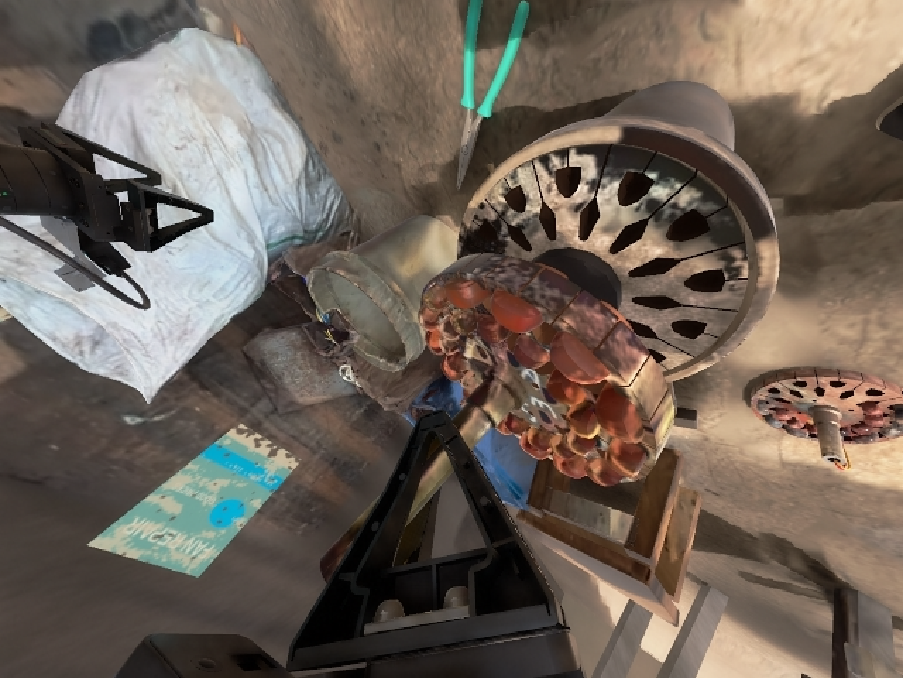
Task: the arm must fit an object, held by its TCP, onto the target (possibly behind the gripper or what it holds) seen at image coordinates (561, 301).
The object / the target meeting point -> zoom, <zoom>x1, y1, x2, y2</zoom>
<zoom>260, 100, 690, 530</zoom>
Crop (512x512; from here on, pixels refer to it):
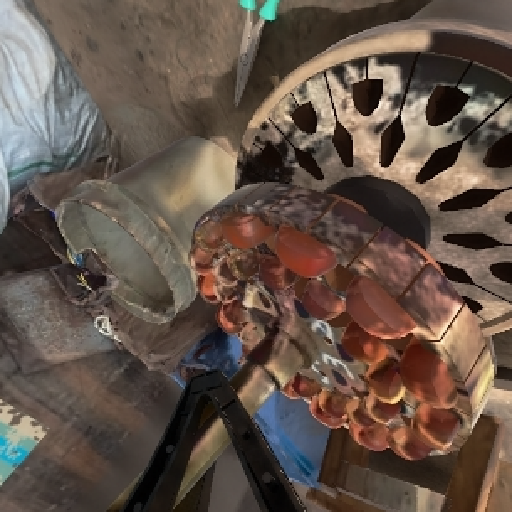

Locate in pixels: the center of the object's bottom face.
x=323, y=305

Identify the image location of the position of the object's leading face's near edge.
x=377, y=210

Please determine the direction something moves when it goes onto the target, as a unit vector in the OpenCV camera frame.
[0.56, -0.64, 0.52]

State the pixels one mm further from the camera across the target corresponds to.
1.6

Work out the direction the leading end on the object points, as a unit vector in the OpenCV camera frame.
[0.69, -0.62, 0.36]

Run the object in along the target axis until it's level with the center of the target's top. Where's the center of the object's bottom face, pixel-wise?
x=353, y=255

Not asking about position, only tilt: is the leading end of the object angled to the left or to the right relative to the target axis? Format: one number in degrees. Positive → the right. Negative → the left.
+9

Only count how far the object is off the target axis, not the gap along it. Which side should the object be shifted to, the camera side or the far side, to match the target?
The camera side, 10.8 mm.

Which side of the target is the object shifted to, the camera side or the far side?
The far side, 10.8 mm.

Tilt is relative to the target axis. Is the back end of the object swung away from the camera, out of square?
Yes
